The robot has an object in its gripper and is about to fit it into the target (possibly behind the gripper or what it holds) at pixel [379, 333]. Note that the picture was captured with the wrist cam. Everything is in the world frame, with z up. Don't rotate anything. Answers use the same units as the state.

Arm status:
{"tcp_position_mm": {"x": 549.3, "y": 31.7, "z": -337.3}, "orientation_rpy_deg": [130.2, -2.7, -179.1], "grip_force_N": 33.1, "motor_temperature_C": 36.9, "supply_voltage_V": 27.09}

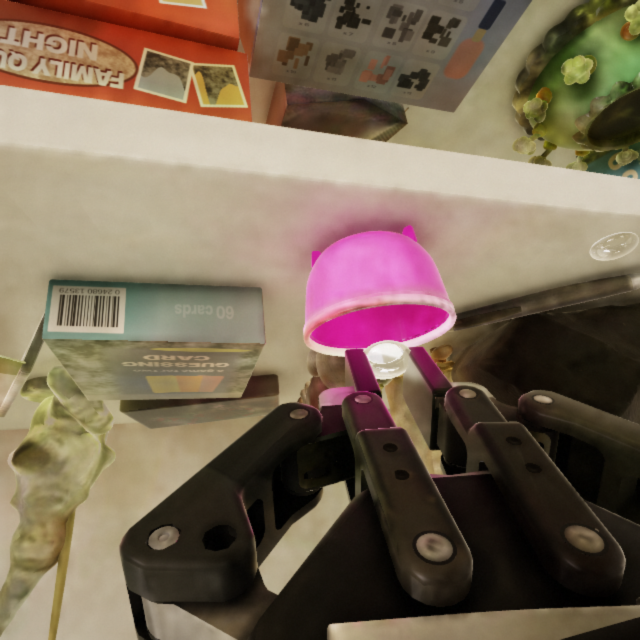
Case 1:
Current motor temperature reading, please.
36.9 C
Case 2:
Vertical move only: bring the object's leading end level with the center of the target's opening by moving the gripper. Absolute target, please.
{"x": 549.3, "y": 31.7, "z": -345.4}
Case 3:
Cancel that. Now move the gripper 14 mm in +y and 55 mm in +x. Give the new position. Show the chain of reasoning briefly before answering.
Now at {"x": 549.3, "y": 31.7, "z": -337.3}
Move by {"x": 55.0, "y": 14.0, "z": 0.0}
x: 549.3 + 55.0 = 604.3
y: 31.7 + 14.0 = 45.7
z: -337.3 + 0.0 = -337.3
=> {"x": 604.3, "y": 45.7, "z": -337.3}
